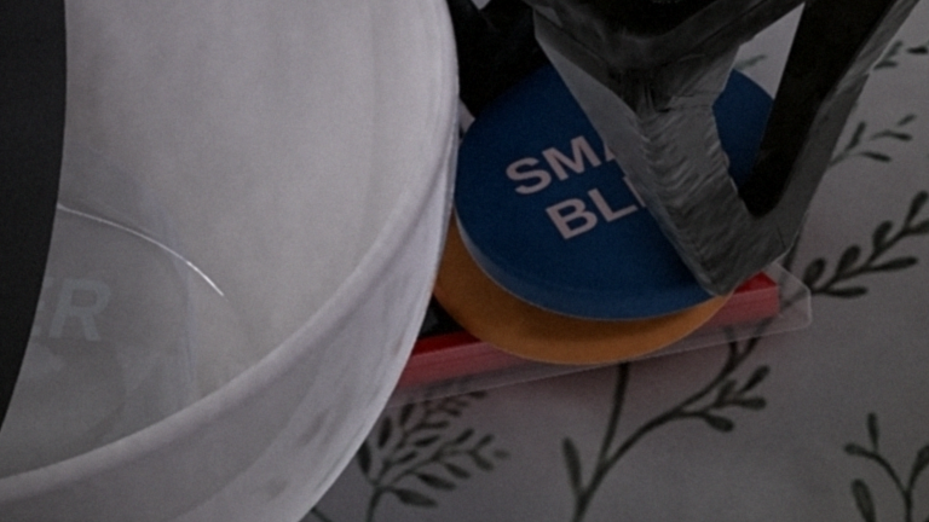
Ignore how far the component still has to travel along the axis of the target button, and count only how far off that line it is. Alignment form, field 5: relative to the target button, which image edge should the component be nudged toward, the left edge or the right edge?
Left edge
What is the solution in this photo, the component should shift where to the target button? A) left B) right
A
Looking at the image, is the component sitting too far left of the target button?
No
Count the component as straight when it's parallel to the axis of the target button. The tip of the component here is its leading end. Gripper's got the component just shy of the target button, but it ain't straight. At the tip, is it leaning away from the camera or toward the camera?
Toward
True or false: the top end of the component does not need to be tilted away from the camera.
True
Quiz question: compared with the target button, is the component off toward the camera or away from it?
Toward it
